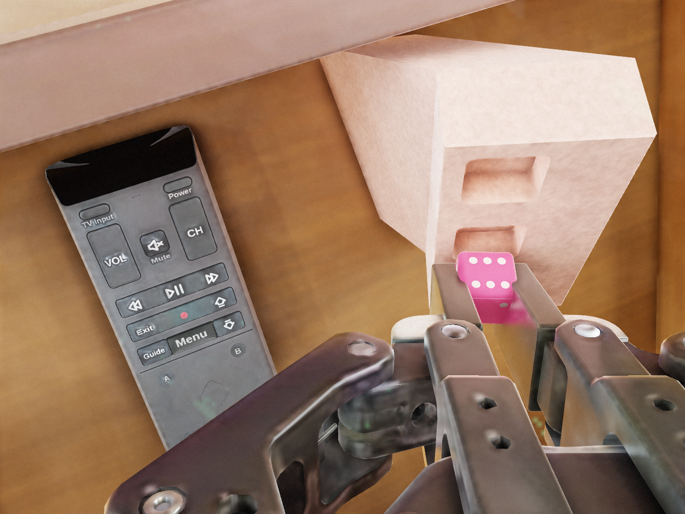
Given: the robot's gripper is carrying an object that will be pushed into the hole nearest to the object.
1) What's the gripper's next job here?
Swing the object's rear end 8 deg further from the camera, pivoting on its leading end. Twist it 5 deg anticlockwise, as seen from its rear end. Shift the object 3 mm to the right and 4 mm nearer to the camera. Then slide it straight in.

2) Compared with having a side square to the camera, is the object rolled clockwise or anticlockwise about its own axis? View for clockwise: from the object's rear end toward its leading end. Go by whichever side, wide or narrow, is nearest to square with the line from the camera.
clockwise

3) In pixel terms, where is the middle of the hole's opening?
(488, 243)

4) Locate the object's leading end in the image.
(480, 265)

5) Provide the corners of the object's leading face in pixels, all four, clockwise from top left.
(457, 248), (513, 249), (501, 280), (449, 279)

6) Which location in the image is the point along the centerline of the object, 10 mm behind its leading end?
(484, 297)

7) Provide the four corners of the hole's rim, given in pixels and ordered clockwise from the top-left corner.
(456, 227), (528, 224), (517, 257), (451, 260)

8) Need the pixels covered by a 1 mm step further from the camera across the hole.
1.8

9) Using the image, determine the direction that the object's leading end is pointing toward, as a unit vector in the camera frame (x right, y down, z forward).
[0.02, -0.81, 0.58]

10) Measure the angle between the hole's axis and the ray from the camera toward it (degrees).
62 deg

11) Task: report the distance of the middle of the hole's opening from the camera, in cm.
16.4 cm

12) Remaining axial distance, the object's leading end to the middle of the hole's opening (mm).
4 mm

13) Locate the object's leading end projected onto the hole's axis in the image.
(489, 257)

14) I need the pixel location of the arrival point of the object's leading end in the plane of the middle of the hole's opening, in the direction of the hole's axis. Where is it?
(479, 251)
